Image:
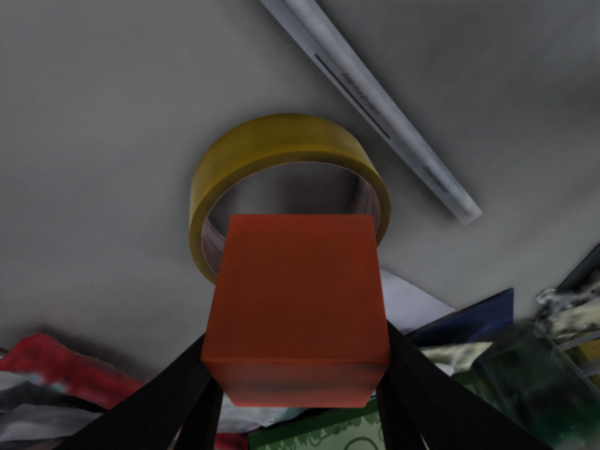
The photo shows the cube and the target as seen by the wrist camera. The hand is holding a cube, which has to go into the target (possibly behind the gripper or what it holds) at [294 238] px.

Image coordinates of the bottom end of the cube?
[301, 254]

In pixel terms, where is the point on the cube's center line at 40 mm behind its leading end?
[300, 358]

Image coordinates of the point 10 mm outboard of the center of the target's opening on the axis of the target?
[299, 255]

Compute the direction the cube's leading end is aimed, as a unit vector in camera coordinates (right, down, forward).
[0.01, -0.77, 0.64]

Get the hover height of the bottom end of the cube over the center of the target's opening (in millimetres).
13.0 mm

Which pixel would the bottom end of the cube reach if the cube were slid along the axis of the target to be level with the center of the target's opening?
[295, 232]

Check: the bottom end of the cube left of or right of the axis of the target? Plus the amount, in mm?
right, 0.9 mm

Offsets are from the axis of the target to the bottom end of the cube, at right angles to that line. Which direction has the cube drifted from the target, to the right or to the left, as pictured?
It has drifted to the right.

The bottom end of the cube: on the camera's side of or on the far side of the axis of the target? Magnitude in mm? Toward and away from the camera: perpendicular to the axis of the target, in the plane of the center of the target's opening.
camera's side, 3.4 mm

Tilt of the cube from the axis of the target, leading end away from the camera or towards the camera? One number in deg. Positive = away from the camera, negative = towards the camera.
-6.0

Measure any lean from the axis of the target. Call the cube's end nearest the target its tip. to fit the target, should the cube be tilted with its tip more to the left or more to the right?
left

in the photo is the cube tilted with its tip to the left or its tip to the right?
right

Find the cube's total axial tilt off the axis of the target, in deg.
14.7°
